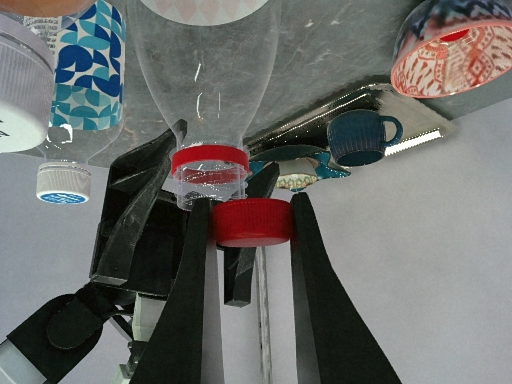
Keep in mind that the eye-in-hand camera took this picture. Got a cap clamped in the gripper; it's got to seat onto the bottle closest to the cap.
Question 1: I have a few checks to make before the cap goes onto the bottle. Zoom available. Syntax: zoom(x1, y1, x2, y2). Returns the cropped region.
zoom(120, 100, 360, 340)
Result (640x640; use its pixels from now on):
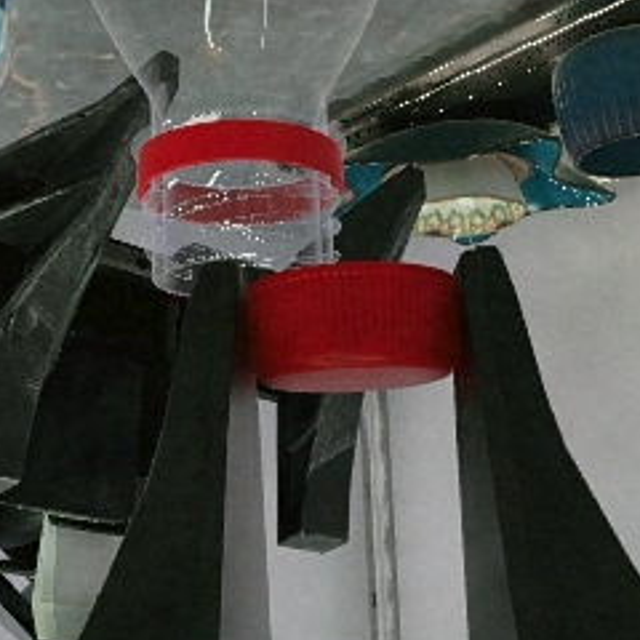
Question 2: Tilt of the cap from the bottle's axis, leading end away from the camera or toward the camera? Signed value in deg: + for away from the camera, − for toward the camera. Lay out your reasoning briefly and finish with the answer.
Leading end at (352, 287)
10 mm back along its center line: (355, 360)
If it were straight, that would be at (356, 360)
The difference has a component of 0.1 px away from the camera
At about 1.29 px/mm, that's 0.1 / 1.29 = 0.1 mm
Its back end leans asin(0.1 / 10) = 1° that way, so its leading end points toward the camera
Final answer: -1
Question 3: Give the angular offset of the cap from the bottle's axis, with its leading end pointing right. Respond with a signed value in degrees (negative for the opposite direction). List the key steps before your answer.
Leading end at (352, 287)
10 mm back along its center line: (355, 360)
If it were straight, that would be at (356, 360)
The difference has a component of 0.7 px left
At about 7.44 px/mm, that's 0.7 / 7.44 = 0.1 mm
Its back end leans asin(0.1 / 10) = 1° that way, so its leading end points right
Final answer: 1
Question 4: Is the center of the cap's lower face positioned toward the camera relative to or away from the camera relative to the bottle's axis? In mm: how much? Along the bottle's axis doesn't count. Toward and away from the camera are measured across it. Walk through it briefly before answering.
Leading end at (352, 287), bottle at (244, 279)
Gap along the axis ≈ 1.1 mm
Pushed straight on, it lands at (352, 279)
Its miss has a component of 5.1 px away from the camera
Scale that way ≈ 1.79 px/mm
Offset = 5.1 / 1.79 = 2.8 mm
Final answer: 2.8 mm away
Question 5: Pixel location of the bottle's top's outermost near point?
(238, 255)
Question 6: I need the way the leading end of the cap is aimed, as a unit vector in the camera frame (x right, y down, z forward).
[-0.05, -0.96, 0.27]
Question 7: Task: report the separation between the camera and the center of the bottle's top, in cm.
13.9 cm
